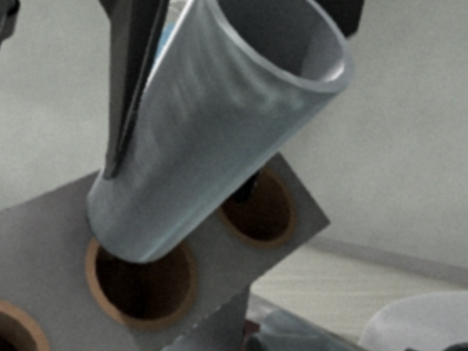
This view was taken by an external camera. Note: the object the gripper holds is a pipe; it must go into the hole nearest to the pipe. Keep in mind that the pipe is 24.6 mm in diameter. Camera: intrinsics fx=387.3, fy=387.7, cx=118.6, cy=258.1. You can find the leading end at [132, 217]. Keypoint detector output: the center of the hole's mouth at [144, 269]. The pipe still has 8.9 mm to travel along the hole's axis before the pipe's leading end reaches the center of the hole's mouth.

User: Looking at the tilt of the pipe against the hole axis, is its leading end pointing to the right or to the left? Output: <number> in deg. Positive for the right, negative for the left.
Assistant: -1.5
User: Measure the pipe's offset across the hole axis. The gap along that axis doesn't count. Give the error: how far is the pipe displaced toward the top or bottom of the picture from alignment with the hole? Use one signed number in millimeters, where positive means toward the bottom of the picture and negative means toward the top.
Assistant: -10 mm
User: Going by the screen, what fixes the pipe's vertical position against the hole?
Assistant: Bring it lower
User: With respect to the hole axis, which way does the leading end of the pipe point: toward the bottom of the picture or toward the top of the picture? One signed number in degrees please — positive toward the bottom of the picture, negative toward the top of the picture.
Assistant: 4.9
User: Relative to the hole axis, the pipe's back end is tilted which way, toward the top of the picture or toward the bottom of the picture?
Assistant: up
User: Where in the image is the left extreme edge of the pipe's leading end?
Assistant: [84, 209]
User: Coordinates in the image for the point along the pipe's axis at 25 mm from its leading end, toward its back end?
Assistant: [180, 154]
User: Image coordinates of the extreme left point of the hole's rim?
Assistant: [94, 263]
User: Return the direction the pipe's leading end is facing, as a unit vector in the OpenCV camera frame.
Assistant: [-0.35, 0.40, 0.85]
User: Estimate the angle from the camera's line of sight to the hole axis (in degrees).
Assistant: 29.2°
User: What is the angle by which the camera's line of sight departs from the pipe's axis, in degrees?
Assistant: 38.1°
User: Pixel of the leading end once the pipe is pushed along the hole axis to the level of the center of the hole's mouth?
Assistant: [120, 231]
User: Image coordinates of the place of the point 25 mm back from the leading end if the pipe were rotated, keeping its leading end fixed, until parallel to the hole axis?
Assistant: [178, 163]
